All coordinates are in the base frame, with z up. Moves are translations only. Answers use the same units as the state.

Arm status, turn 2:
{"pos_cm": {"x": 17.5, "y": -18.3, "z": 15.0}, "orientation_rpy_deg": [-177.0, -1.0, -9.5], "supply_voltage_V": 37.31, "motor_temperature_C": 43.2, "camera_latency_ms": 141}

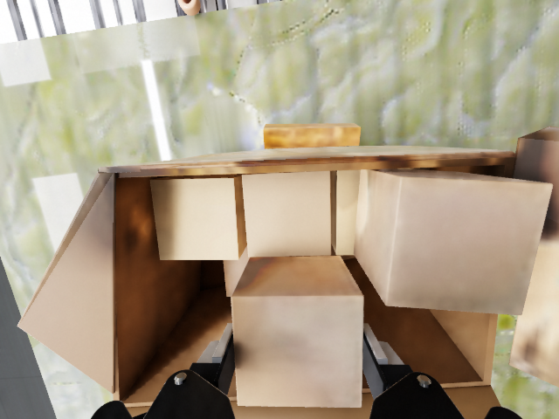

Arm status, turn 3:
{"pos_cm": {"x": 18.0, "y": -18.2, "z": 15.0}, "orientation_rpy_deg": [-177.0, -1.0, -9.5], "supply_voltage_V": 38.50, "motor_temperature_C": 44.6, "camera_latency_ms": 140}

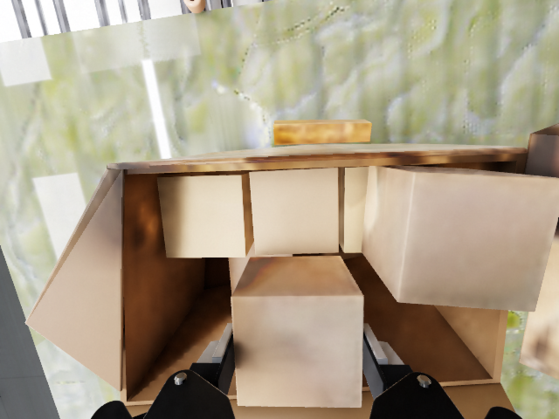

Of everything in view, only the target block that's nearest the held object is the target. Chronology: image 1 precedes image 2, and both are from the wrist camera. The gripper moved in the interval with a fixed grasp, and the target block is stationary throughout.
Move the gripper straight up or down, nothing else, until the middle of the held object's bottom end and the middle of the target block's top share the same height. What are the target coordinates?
{"x": 18.0, "y": -18.2, "z": 10.0}
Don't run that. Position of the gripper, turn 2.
{"x": 17.5, "y": -18.3, "z": 15.0}
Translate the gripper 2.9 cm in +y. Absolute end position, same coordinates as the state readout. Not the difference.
{"x": 18.0, "y": -15.3, "z": 15.0}
